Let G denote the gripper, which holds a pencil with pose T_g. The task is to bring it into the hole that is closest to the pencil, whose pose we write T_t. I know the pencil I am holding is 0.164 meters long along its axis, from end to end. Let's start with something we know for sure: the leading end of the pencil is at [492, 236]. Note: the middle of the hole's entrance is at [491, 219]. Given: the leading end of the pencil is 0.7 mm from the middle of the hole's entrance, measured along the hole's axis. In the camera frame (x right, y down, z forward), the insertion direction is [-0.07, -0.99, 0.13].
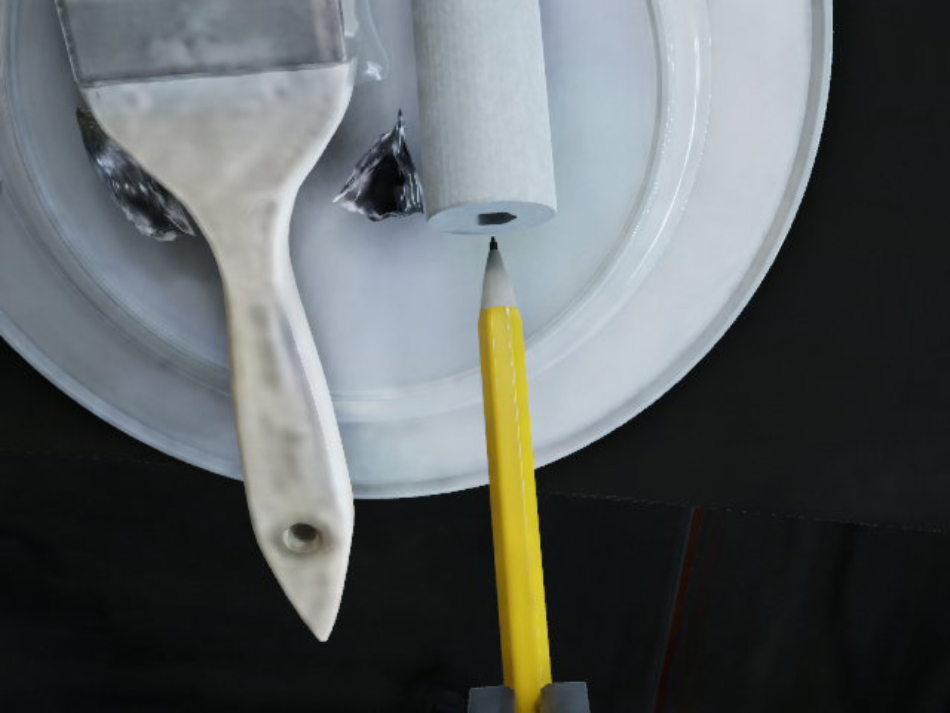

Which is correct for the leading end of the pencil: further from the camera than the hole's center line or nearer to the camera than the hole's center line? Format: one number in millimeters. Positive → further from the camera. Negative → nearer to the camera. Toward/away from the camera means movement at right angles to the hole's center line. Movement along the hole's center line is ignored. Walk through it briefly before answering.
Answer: Leading end at [492, 236], hole at [491, 219]
Gap along the axis ≈ 0.7 mm
Pushed straight in, it lands at [492, 233]
Its miss has a component of 14.0 px further from the camera
Scale that way ≈ 1.47 px/mm
Offset = 14.0 / 1.47 = 9.5 mm
Answer: 9.5
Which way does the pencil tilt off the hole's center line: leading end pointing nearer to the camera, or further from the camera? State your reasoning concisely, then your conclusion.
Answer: If it were straight, the pencil would be seen about 76° from end-on
It's seen about 71° from end-on
Its rear end leans 76 - 71 = 5° nearer to the camera, so its leading end points further from the camera
Answer: Further
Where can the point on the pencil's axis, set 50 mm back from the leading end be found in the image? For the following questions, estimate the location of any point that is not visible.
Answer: [515, 527]
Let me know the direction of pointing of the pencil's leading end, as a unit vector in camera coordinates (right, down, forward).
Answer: [-0.07, -0.97, 0.23]
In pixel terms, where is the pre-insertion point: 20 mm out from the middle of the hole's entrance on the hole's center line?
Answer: [501, 338]
